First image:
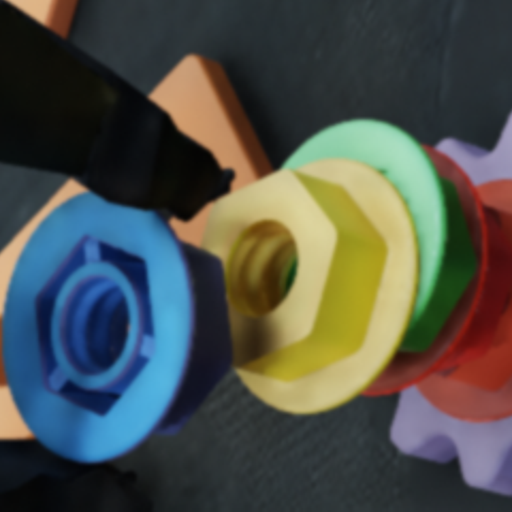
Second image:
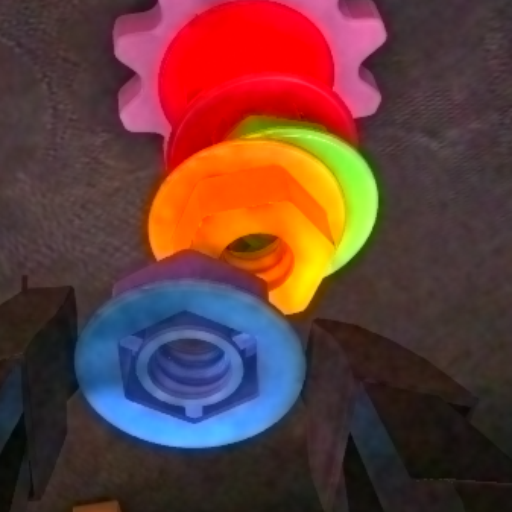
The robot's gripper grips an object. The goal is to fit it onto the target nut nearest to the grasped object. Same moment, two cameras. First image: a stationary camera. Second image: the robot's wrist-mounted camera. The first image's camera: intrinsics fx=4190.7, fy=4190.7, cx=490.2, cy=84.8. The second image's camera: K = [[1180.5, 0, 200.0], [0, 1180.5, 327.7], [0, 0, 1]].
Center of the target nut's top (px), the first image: (260, 267)
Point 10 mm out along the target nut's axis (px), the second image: (264, 304)
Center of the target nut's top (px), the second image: (256, 265)

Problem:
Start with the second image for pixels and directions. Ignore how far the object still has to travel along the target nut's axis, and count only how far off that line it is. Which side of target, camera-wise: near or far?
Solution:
Near.

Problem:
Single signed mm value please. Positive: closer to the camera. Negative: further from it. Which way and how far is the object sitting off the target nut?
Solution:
1.8
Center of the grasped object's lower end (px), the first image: (163, 332)
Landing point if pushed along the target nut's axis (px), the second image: (186, 268)

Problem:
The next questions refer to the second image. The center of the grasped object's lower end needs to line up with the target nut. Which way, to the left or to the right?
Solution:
Right
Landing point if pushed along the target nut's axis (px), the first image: (226, 349)

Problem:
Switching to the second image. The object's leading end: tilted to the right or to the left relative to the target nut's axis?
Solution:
Right

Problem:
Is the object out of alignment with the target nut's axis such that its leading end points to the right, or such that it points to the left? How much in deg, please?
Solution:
Right, 7°
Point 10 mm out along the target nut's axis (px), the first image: (208, 252)
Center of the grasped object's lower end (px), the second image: (192, 315)
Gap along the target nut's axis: 11.9 mm
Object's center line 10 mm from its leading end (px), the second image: (190, 359)
